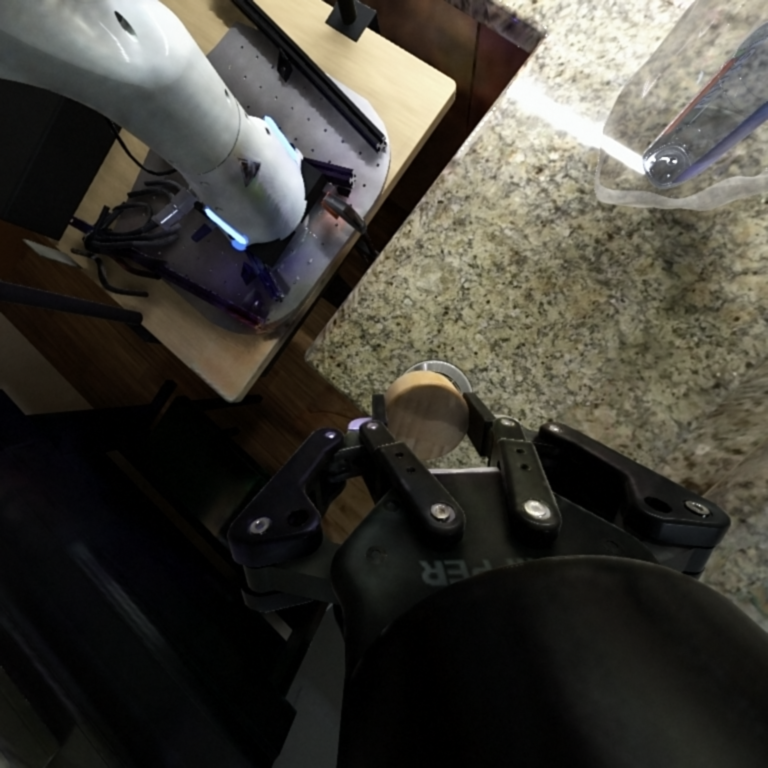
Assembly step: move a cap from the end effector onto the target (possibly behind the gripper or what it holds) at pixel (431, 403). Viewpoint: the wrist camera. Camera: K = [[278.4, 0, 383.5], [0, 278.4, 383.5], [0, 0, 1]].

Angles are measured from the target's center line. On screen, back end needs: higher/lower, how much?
Higher, 19°
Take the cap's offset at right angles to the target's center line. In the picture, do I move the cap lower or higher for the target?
Move it higher in the picture.
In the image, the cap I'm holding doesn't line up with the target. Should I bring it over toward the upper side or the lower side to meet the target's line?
upper
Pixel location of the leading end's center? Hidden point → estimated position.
(420, 407)
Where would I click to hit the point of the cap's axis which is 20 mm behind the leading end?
(426, 421)
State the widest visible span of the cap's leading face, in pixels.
78 px
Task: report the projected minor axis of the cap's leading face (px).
70 px
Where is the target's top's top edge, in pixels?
(431, 372)
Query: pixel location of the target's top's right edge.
(464, 403)
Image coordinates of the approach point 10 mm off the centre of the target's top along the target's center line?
(431, 404)
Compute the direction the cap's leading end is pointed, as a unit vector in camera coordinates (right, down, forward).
[-0.04, -0.33, 0.94]
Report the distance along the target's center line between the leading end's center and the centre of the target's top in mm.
Unclear from nearly end-on: about 8 to 28 mm. A side view would settle it.
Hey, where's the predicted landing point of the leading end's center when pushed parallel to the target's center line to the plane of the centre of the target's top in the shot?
(421, 405)
